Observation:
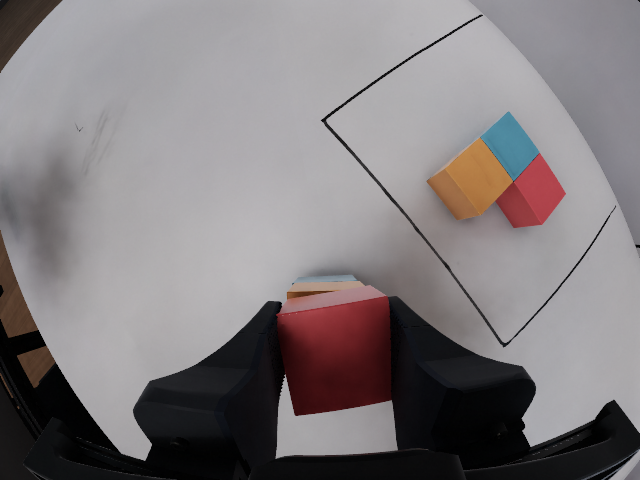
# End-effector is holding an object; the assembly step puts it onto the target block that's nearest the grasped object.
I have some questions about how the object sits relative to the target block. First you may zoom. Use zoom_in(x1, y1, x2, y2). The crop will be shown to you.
zoom_in(250, 250, 430, 430)
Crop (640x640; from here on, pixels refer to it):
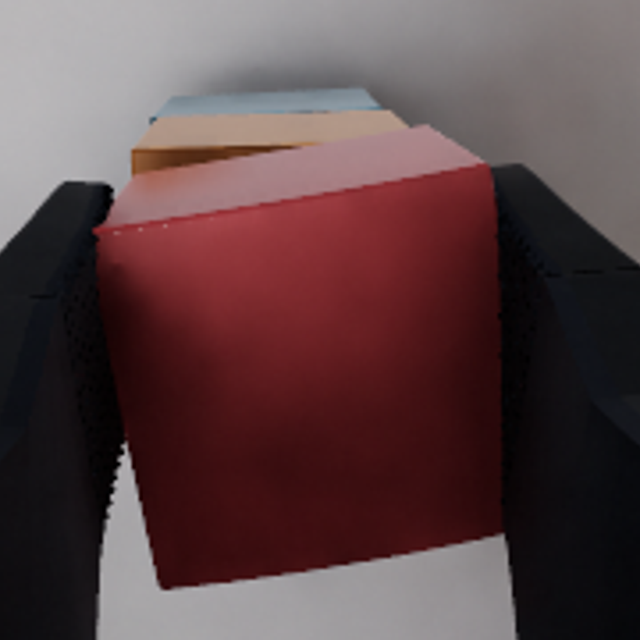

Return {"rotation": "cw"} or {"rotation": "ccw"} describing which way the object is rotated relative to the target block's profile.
{"rotation": "ccw"}

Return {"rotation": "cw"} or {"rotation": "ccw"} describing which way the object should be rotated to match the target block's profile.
{"rotation": "cw"}

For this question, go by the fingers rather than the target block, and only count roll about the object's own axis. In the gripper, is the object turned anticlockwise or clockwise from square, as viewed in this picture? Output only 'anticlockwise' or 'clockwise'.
anticlockwise

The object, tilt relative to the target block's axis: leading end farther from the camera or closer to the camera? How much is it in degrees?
1 deg farther

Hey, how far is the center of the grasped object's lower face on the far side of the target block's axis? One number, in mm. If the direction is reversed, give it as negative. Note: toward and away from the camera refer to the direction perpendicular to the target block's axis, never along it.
0.5

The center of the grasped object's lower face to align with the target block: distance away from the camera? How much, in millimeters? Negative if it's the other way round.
-0.5
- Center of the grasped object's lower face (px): x=305, y=294
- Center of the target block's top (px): x=280, y=287
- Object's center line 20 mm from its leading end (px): x=312, y=337
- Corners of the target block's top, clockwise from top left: x=126, y=146, x=426, y=137, x=426, y=415, x=140, y=423
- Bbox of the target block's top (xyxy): [126, 137, 426, 423]
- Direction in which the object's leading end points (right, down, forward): [0.01, 0.05, 1.00]
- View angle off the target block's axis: 15 deg
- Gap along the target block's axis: 2.9 mm
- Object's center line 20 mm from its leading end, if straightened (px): x=311, y=340
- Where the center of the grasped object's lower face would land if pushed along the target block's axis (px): x=304, y=288
